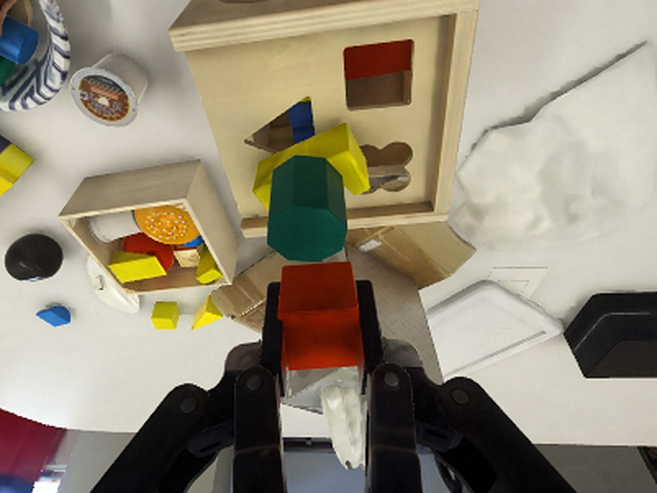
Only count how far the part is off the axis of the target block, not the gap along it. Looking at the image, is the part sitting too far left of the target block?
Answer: No

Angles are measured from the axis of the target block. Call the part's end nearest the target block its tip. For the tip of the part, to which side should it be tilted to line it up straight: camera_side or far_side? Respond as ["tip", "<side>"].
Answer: ["tip", "camera_side"]

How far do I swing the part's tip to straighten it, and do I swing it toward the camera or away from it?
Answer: 13.8°, toward the camera

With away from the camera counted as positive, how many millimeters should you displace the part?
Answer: -2.3 mm

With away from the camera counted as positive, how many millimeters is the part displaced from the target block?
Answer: 2.3 mm
